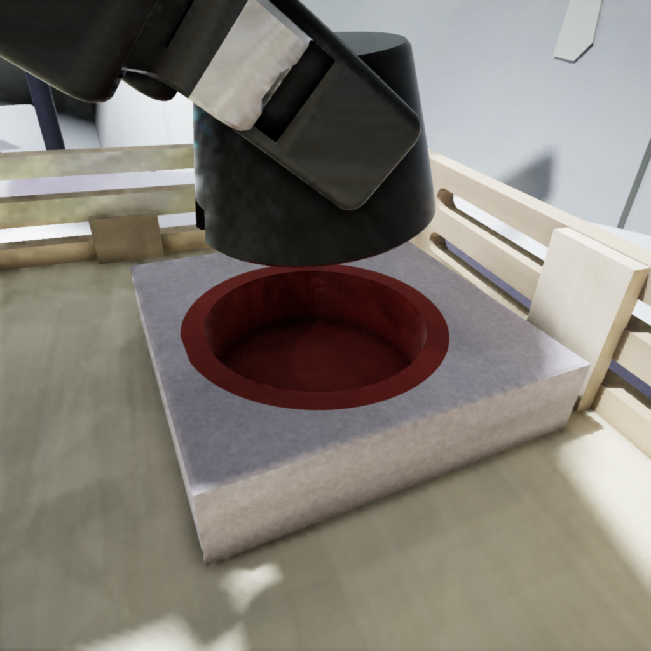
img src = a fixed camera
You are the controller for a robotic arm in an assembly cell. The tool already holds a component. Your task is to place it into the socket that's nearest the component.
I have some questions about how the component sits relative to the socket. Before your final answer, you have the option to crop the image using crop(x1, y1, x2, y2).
crop(80, 110, 440, 470)
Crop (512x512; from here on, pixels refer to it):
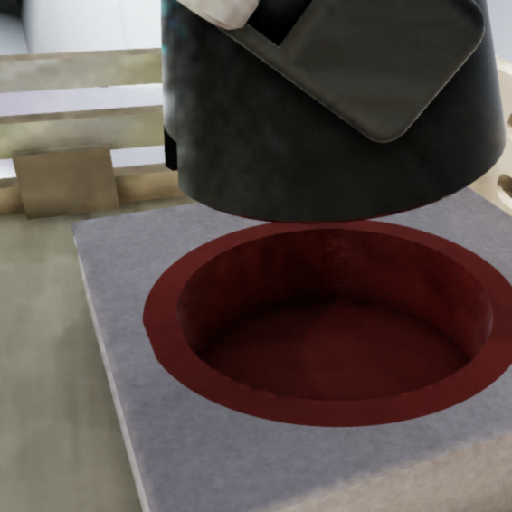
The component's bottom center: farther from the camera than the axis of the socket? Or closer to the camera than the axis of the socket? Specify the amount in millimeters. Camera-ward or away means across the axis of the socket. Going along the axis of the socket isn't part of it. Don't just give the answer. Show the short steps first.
Bottom at (335, 142), socket at (335, 298)
Gap along the axis ≈ 34.4 mm
Pushed straight in, it lands at (332, 299)
Its miss has a component of 0.5 px closer to the camera
Scale that way ≈ 2.51 px/mm
Offset = 0.5 / 2.51 = 0.2 mm
So: Closer, 0.2 mm
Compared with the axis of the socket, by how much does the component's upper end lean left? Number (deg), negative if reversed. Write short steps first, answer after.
Bottom at (335, 142)
10 mm back along its center line: (330, 89)
If it were straight, that would be at (335, 87)
The difference has a component of 5.5 px left
At about 5.65 px/mm, that's 5.5 / 5.65 = 1.0 mm
Its upper end leans asin(1.0 / 10) = 6° that way, so its bottom points right
So: 6
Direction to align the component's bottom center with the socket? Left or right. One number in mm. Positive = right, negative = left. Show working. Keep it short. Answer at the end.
Bottom at (335, 142), socket at (335, 298)
Gap along the axis ≈ 34.4 mm
Pushed straight in, it lands at (332, 299)
Its miss has a component of 3.3 px left
Scale that way ≈ 4.71 px/mm
Offset = 3.3 / 4.71 = 0.7 mm
So: 0.7
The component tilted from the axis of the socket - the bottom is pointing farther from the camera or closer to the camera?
Farther
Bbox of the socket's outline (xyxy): [176, 229, 492, 400]
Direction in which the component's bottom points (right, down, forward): [0.07, 0.80, 0.60]
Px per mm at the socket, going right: 4.7
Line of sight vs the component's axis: 67°
